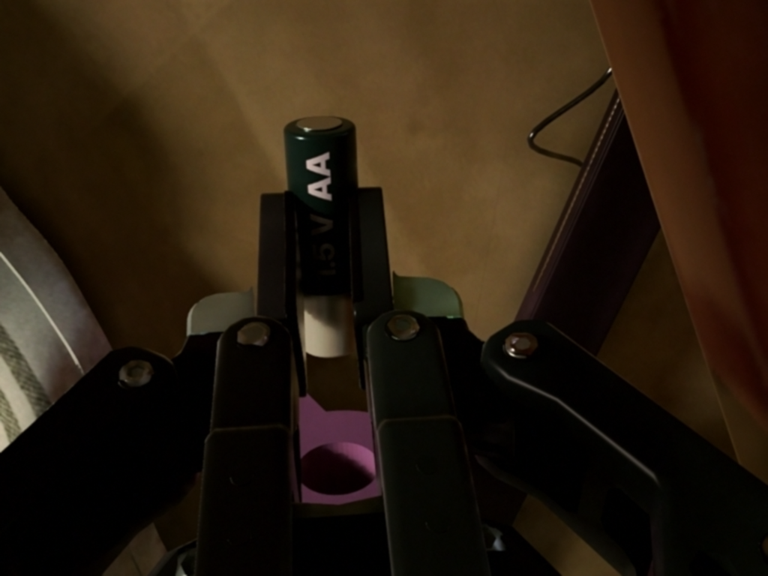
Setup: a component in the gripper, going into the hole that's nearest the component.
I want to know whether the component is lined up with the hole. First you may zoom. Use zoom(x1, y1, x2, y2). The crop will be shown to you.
zoom(120, 116, 580, 576)
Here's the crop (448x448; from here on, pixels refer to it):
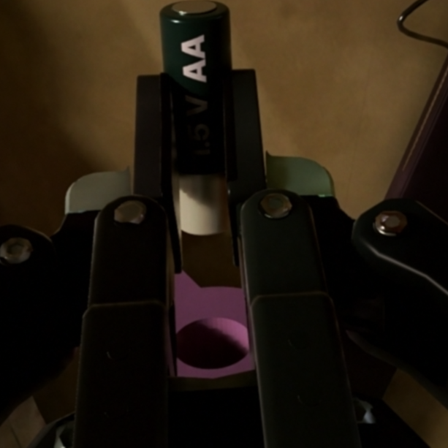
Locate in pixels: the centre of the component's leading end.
(206, 225)
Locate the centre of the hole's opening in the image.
(212, 342)
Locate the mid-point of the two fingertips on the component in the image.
(199, 111)
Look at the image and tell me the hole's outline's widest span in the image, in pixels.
80
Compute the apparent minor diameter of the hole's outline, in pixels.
51
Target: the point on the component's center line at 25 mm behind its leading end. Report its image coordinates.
(200, 123)
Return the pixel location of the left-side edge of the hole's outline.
(172, 345)
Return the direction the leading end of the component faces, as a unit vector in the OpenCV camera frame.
[0.02, 0.89, 0.45]
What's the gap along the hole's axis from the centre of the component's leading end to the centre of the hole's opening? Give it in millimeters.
34.9 mm
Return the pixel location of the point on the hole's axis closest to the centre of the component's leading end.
(205, 220)
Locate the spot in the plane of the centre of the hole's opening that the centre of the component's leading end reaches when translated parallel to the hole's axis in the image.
(213, 347)
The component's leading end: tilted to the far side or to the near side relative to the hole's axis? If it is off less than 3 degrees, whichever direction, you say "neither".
neither
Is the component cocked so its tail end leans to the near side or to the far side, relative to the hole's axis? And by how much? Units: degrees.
2 degrees to the far side
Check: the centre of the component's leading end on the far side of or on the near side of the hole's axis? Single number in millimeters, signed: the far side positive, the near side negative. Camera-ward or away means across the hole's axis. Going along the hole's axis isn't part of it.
-2.1
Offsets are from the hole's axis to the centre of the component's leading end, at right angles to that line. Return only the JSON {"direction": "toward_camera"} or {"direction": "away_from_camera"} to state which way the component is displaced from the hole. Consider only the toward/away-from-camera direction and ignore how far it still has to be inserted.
{"direction": "toward_camera"}
